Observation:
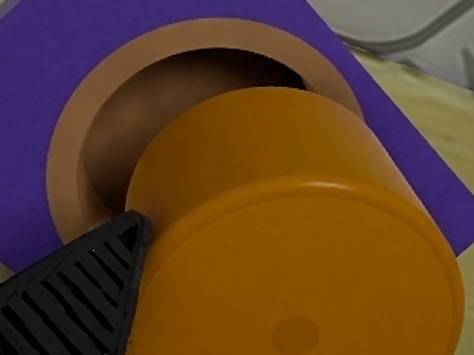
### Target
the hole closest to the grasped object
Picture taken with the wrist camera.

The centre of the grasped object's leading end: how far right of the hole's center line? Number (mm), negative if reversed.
+6.8

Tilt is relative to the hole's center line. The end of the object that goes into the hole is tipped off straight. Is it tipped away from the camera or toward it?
toward

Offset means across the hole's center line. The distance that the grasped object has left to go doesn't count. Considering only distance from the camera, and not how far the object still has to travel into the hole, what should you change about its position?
Move it closer to the camera

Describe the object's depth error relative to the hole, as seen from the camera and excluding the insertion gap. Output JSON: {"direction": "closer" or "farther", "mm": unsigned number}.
{"direction": "farther", "mm": 5.5}

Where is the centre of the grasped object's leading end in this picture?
[260, 207]

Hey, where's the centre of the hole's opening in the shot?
[213, 177]

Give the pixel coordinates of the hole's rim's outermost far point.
[255, 283]

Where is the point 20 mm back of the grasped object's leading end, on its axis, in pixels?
[277, 269]

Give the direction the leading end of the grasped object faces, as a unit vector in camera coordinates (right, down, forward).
[-0.08, -0.35, 0.93]

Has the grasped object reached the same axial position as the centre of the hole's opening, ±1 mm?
no

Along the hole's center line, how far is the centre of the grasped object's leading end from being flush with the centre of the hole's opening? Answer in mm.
9.4 mm

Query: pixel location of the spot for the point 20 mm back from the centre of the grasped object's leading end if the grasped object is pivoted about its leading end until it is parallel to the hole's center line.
[284, 261]

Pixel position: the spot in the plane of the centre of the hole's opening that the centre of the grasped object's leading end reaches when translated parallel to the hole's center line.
[251, 187]
